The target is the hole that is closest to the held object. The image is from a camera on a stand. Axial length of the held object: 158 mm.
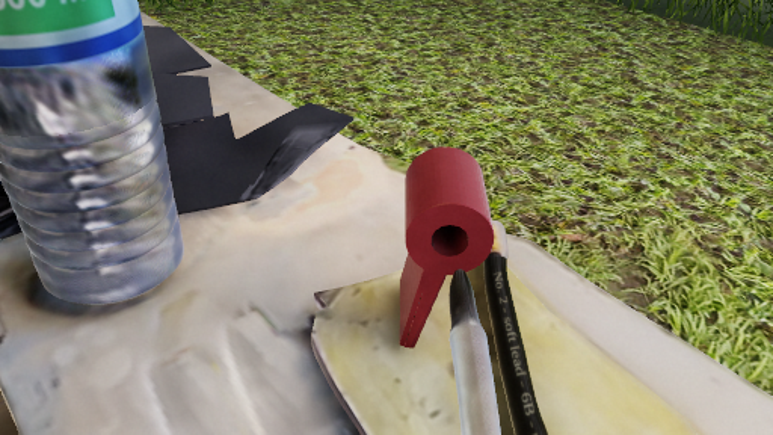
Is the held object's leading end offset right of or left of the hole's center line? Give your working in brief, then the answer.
Leading end at (459, 272), hole at (449, 241)
Gap along the axis ≈ 18.6 mm
Pushed straight in, it lands at (455, 236)
Its miss has a component of 6.4 px right
Scale that way ≈ 3.13 px/mm
Offset = 6.4 / 3.13 = 2.0 mm
So: right
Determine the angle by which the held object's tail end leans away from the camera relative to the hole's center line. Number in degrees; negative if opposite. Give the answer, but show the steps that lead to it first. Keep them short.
Leading end at (459, 272)
30 mm back along its center line: (469, 356)
If it were straight, that would be at (467, 344)
The difference has a component of 13.0 px away from the camera
At about 2.75 px/mm, that's 13.0 / 2.75 = 4.7 mm
Its tail end leans asin(4.7 / 30) = 9° that way, so its leading end points toward the camera
So: 9
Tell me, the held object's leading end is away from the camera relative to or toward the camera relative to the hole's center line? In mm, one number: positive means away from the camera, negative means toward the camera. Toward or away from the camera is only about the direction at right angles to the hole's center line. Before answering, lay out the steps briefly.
Leading end at (459, 272), hole at (449, 241)
Gap along the axis ≈ 18.6 mm
Pushed straight in, it lands at (455, 236)
Its miss has a component of 4.2 px toward the camera
Scale that way ≈ 2.53 px/mm
Offset = 4.2 / 2.53 = 1.7 mm
So: -1.7
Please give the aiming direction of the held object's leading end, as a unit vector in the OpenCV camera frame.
[-0.01, -0.68, 0.73]
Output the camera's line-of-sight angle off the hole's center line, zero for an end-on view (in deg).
36
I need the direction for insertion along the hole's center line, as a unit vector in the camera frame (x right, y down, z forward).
[0.02, -0.56, 0.83]
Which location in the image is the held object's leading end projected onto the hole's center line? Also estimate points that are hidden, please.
(453, 277)
